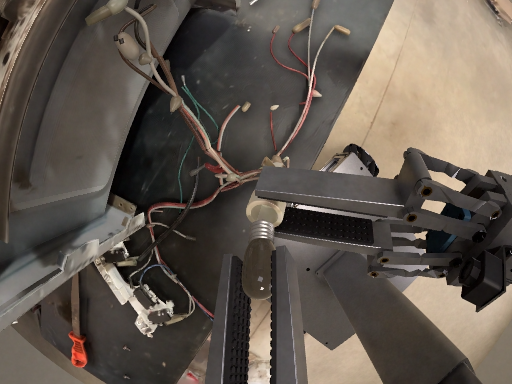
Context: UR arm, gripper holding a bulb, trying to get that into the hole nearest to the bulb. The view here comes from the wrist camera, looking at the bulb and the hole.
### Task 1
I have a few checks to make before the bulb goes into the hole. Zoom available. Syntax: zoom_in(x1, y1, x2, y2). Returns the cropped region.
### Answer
zoom_in(200, 180, 330, 310)
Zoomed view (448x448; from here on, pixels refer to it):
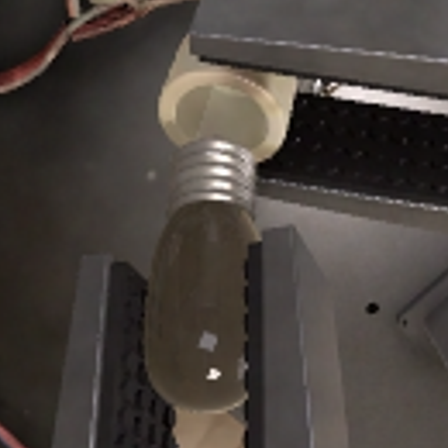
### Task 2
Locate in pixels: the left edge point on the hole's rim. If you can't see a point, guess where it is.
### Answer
(175, 108)
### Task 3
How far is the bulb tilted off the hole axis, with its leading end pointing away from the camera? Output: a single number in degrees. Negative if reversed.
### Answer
-5
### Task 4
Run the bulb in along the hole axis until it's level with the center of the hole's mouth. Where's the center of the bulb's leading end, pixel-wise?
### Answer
(217, 130)
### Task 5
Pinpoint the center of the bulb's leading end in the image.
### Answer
(214, 140)
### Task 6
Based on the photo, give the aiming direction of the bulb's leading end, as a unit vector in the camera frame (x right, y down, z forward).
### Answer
[0.05, -0.71, 0.70]
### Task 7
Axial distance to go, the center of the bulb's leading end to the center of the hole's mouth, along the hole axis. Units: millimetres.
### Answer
2.4 mm
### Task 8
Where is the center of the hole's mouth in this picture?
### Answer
(220, 122)
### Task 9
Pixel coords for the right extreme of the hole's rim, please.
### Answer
(265, 136)
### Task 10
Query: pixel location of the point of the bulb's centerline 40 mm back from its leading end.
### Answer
(205, 370)
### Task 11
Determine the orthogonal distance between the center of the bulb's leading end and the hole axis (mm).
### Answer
1.9 mm
